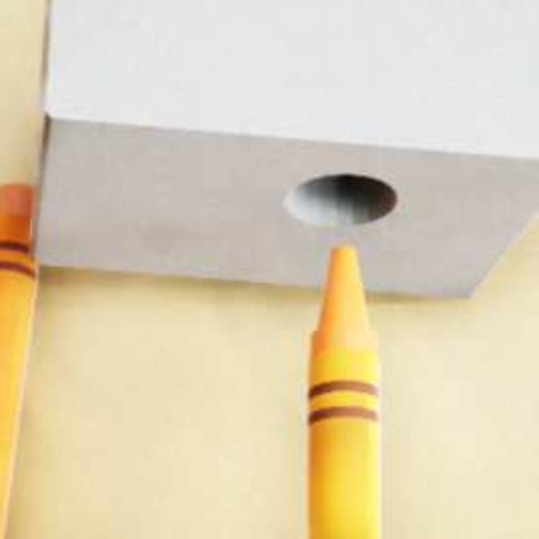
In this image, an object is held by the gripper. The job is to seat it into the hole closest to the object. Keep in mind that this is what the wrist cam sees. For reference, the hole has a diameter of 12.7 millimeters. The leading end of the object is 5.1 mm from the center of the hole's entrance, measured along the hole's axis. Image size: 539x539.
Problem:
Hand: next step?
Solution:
It's lined up and straight, so push it straight in.
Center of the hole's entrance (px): (340, 201)
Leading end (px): (342, 247)
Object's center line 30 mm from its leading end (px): (343, 497)
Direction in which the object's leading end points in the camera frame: [0.04, -0.97, 0.23]
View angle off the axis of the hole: 62.5°
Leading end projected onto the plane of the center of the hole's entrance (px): (343, 207)
